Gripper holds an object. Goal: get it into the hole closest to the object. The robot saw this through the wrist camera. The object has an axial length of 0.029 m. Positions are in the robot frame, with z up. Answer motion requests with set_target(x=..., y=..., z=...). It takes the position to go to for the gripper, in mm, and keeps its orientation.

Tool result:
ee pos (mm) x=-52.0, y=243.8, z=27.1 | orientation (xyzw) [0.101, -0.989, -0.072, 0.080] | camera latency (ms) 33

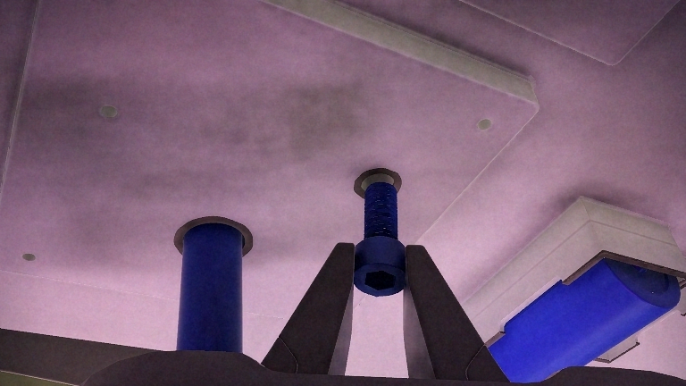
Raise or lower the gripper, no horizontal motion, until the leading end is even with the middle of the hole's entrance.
set_target(x=-52.0, y=243.8, z=23.2)

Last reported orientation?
[0.101, -0.989, -0.072, 0.080]
